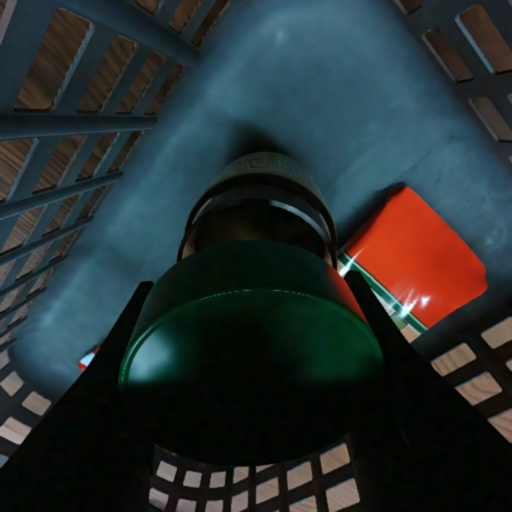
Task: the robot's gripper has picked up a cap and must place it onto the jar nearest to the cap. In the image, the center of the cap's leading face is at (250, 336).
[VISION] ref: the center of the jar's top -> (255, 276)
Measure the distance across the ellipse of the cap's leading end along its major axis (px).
217
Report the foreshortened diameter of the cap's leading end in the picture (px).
165
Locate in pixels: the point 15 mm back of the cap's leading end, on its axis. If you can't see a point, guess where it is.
(253, 376)
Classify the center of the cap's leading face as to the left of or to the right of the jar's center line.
right
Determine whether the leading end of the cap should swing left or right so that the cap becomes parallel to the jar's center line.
right
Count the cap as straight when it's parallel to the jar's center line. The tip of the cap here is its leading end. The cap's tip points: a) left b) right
a
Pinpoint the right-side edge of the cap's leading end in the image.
(353, 340)
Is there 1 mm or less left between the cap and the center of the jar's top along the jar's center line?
no
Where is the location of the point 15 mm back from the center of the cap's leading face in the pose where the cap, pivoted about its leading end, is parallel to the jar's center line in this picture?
(245, 376)
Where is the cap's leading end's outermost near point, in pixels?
(263, 239)
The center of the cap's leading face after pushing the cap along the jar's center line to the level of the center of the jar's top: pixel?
(256, 291)
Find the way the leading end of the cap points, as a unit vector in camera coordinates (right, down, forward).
[-0.06, -0.47, 0.88]
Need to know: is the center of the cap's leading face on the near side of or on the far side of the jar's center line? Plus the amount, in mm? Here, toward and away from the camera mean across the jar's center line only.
6.5 mm to the far side
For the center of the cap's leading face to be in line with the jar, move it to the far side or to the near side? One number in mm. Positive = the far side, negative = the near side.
-6.5
